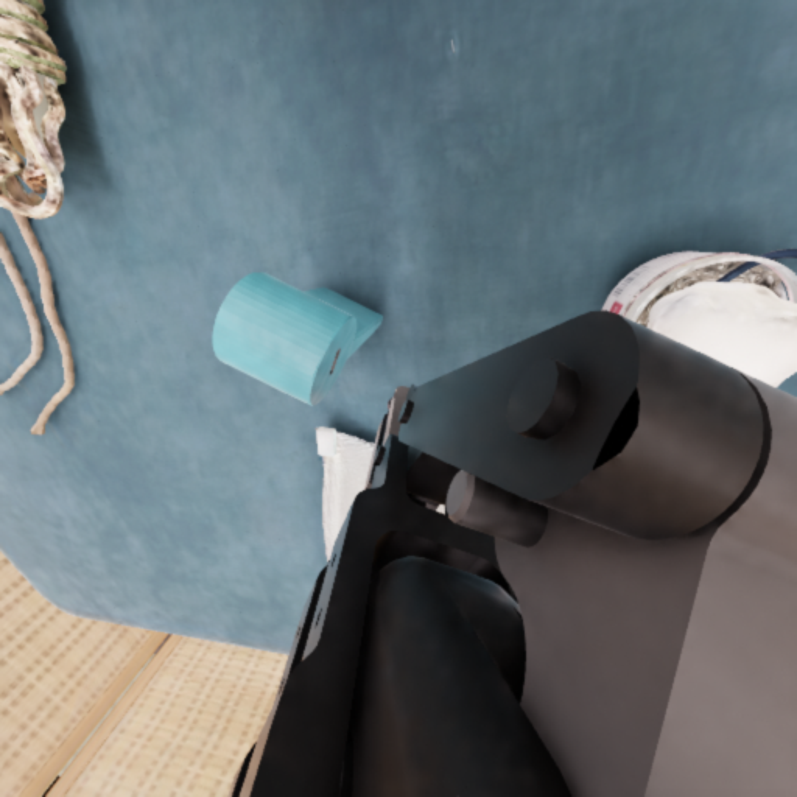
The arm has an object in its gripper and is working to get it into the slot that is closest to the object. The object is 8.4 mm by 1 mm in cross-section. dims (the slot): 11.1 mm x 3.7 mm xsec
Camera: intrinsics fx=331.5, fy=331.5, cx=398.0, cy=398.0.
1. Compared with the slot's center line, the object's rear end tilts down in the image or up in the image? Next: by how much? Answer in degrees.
up, 1°
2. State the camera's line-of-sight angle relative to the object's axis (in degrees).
88°
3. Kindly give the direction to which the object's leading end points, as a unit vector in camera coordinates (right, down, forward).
[-0.90, -0.43, 0.02]
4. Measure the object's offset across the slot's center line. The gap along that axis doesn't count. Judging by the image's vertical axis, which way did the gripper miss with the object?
Down
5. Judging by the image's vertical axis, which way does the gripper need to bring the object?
Up
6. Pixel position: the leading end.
x=388, y=401
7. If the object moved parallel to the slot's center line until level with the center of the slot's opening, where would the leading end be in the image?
x=329, y=372
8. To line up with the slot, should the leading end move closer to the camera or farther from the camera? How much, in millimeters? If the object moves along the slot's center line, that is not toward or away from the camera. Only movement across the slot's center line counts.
Unclear from this view: probably between 5.0 mm closer and 6.0 mm farther. A closer look or another angle would help.
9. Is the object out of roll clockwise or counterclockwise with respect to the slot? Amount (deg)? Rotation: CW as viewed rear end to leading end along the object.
Hard to tell from this view: probably between 20° clockwise and 14° counterclockwise. A closer look or another angle would help.
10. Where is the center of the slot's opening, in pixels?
x=334, y=362
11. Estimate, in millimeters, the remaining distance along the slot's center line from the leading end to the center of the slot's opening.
25.2 mm
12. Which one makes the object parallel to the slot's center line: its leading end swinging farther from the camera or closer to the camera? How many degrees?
closer, 1°
